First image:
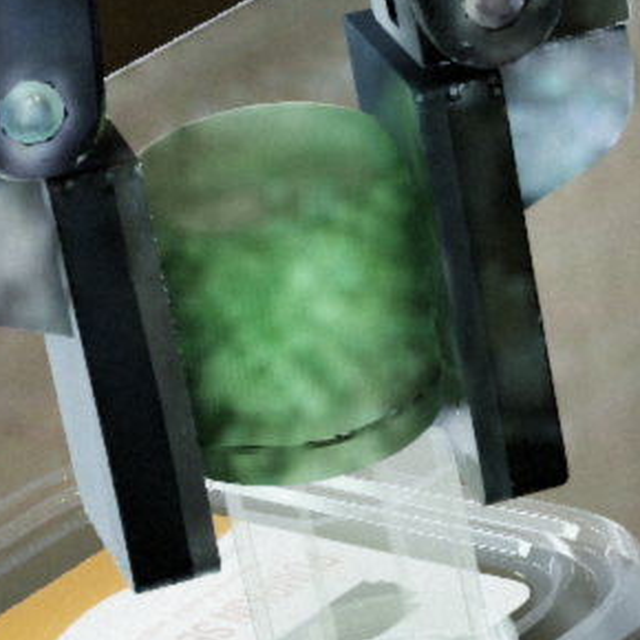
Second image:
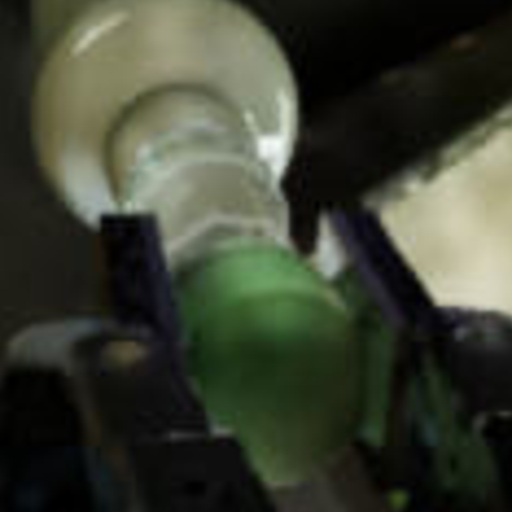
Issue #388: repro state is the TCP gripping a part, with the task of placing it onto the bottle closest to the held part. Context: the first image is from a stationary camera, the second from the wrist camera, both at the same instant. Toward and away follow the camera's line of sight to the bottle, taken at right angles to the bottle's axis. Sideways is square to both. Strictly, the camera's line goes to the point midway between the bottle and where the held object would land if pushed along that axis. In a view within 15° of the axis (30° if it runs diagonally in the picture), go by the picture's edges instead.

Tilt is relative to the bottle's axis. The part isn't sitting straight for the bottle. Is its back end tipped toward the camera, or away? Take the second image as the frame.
Toward
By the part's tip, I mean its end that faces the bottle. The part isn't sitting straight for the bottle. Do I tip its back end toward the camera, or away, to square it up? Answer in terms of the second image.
Away
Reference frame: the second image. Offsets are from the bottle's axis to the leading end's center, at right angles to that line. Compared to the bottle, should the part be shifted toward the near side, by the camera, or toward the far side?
Toward the near side, 4.7 mm.
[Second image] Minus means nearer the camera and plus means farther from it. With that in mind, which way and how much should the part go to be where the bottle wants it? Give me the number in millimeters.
-4.7 mm
